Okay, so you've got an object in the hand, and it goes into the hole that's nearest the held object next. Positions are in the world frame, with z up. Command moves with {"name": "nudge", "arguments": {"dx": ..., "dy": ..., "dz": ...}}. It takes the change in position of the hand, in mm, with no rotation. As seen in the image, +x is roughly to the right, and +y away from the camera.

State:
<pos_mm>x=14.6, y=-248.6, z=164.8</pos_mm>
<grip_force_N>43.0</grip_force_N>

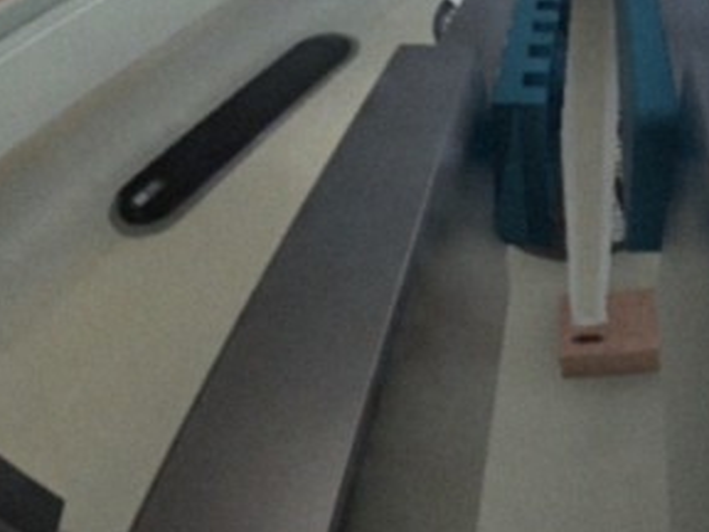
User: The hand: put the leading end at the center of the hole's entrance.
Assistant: {"name": "nudge", "arguments": {"dx": -1.3, "dy": 4.7, "dz": -18.2}}
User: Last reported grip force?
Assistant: 43.0 N
